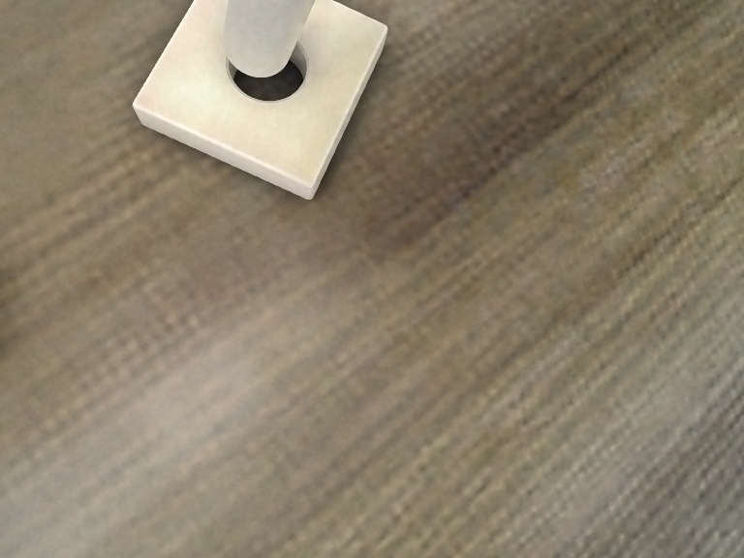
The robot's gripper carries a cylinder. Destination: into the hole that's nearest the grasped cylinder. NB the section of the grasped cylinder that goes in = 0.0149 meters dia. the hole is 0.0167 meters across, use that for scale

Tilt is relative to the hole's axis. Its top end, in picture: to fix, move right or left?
left

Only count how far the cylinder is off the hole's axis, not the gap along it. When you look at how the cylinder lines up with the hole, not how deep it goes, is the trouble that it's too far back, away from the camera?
Yes

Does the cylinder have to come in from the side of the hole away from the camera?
Yes

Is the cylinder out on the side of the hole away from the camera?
Yes

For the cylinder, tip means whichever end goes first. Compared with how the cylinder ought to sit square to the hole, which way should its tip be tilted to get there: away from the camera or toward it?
Toward it

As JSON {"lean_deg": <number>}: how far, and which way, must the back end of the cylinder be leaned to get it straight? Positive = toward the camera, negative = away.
{"lean_deg": -11.3}

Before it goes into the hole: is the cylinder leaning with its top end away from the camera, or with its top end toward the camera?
toward

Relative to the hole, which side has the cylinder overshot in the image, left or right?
Left

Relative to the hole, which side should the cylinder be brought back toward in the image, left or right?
Right

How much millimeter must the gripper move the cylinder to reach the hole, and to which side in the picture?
2 mm to the right
